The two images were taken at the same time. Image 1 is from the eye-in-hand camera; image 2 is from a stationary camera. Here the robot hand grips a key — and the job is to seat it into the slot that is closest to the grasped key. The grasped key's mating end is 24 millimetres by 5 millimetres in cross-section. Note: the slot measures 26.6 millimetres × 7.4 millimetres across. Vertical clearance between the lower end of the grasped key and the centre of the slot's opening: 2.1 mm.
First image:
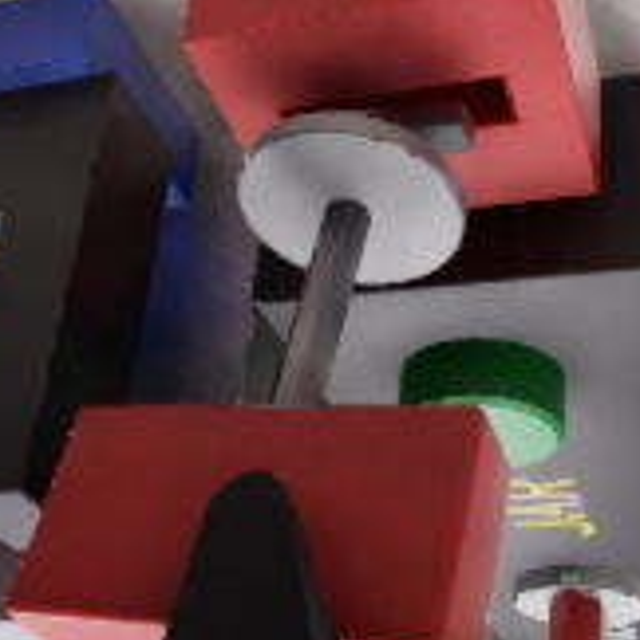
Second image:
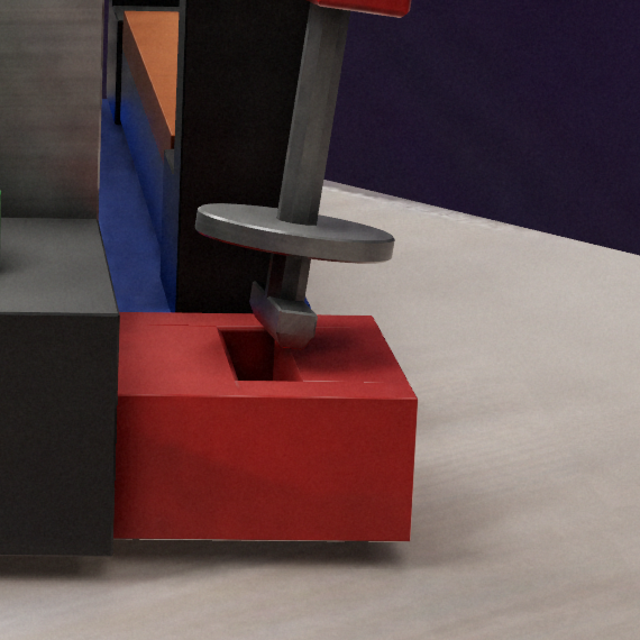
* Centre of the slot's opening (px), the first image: (397, 116)
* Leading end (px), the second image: (278, 334)
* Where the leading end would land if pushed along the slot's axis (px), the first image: (376, 103)
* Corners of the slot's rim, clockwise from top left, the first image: (282, 112), (503, 78), (515, 121), (303, 150)
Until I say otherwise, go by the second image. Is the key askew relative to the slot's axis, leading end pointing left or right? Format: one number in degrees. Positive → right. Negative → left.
-6
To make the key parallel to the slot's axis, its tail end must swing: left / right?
Left
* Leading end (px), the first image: (375, 117)
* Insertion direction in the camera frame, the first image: [0.12, -0.90, 0.42]
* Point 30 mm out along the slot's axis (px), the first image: (376, 332)
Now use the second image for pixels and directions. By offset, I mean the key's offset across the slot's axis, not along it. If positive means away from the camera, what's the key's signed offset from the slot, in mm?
+2 mm
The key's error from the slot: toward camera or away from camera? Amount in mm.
Away from camera, 2 mm.
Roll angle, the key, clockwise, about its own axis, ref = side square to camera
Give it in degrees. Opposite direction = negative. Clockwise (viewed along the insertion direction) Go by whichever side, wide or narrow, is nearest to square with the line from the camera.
-10
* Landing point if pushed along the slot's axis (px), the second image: (278, 349)
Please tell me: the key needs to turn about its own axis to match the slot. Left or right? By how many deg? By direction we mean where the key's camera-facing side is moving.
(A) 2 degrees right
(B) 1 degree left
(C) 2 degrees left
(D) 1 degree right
C
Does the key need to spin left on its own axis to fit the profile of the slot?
Yes
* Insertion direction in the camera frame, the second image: [-0.03, 0.97, 0.26]
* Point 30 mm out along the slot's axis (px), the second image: (267, 126)
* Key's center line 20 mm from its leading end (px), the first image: (338, 248)
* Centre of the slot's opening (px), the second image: (258, 352)
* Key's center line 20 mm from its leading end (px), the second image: (302, 183)
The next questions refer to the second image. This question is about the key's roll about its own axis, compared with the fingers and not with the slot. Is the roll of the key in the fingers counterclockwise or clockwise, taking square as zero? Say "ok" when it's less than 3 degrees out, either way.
Clockwise
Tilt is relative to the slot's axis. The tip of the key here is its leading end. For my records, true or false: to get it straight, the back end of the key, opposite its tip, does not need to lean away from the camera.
True
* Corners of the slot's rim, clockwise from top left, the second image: (219, 326), (277, 327), (299, 380), (238, 379)
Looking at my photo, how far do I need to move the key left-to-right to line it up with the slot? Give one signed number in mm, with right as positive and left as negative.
-3 mm
